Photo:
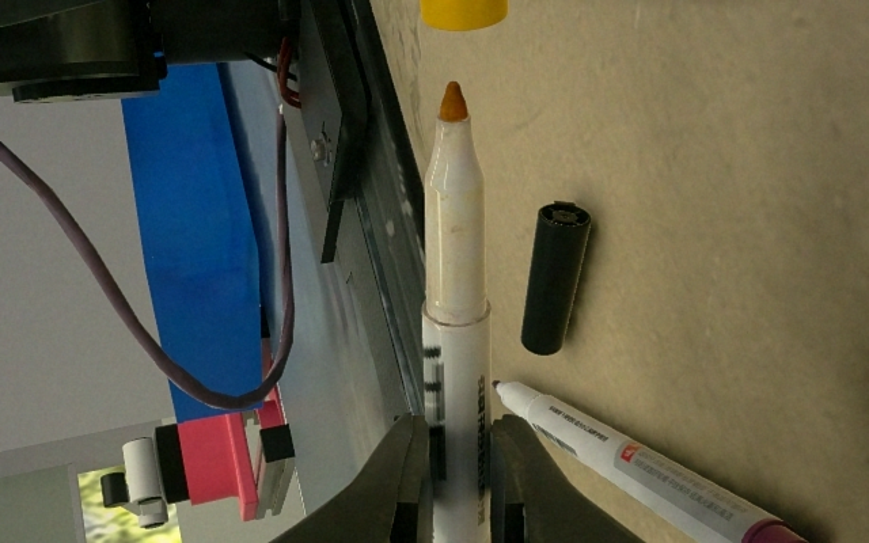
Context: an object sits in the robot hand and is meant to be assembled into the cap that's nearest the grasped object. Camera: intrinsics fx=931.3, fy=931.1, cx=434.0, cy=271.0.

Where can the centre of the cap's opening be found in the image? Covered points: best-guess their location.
(465, 14)

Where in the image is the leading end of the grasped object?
(453, 81)

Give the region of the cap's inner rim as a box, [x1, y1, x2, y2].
[428, 1, 502, 29]

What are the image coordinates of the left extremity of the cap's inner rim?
(427, 17)

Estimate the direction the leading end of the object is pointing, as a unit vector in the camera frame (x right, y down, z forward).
[-0.02, -0.84, -0.54]

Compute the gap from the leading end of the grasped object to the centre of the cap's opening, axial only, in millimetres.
6.0 mm

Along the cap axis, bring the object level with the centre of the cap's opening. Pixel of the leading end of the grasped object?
(450, 35)

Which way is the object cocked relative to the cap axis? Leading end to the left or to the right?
right

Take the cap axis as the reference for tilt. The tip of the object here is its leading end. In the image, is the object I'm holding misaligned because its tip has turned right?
Yes

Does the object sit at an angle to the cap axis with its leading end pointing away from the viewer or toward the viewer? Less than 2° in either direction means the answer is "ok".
away

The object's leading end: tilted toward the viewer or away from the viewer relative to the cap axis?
away

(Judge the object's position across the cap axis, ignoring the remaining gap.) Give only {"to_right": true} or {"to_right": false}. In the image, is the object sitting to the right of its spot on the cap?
{"to_right": false}

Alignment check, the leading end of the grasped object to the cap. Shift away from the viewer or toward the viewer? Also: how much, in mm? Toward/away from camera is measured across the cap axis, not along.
away, 6.2 mm

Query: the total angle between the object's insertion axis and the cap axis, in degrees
5°
